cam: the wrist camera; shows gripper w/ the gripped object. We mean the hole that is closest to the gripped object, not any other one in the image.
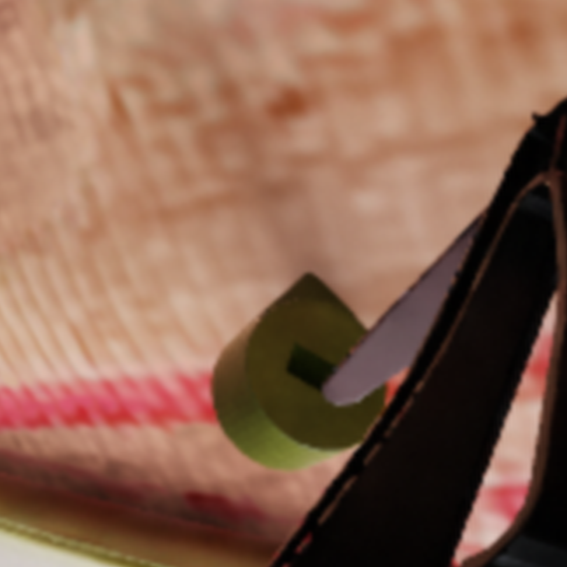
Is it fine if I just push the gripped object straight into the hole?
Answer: Not yet. Tilt the gripped object's back end 5° down in the image and 3° toward the camera, pivoting on its leading end. Twist it 6° clockwise, as seen from its back end. Shift the gripped object 4.8 mm up in the image and 2.3 mm away from the camera. Then slide it straight in.
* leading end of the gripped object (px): (330, 399)
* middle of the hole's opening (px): (319, 373)
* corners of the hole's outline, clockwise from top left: (294, 342), (354, 377), (345, 405), (283, 370)
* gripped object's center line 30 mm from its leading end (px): (419, 330)
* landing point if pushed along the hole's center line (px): (324, 402)
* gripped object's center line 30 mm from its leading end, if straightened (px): (422, 348)
